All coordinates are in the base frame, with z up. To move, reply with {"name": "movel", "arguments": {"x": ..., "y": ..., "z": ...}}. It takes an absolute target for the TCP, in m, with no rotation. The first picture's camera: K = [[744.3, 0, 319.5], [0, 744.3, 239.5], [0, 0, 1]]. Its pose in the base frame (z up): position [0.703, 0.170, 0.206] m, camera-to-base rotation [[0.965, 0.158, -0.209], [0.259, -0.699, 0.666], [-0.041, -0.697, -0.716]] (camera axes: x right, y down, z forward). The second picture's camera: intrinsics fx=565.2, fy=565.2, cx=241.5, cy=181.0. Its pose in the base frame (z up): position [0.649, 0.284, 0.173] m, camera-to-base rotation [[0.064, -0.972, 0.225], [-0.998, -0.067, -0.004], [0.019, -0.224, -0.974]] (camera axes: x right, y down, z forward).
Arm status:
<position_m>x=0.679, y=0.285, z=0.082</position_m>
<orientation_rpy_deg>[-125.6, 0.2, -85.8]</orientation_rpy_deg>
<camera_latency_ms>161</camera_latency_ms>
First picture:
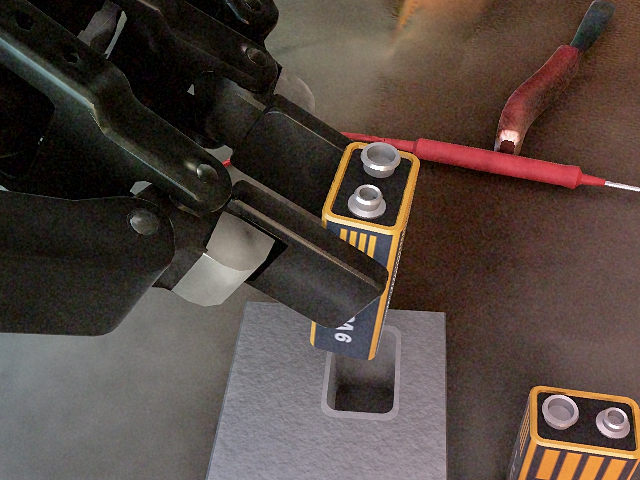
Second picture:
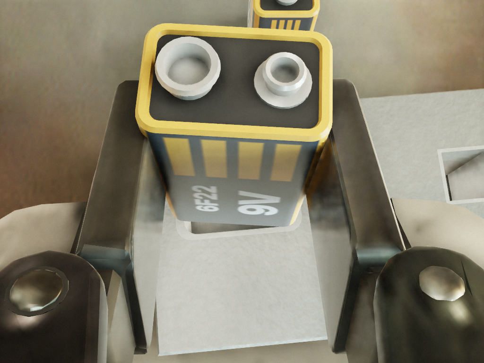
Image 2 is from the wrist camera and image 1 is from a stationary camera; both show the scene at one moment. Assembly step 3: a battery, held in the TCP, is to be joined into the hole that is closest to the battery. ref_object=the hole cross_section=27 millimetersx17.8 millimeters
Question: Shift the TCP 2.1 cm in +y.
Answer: {"name": "movel", "arguments": {"x": 0.679, "y": 0.306, "z": 0.082}}

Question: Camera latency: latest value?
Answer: 161 ms

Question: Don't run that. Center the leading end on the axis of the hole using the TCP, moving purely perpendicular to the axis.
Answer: {"name": "movel", "arguments": {"x": 0.682, "y": 0.285, "z": 0.082}}
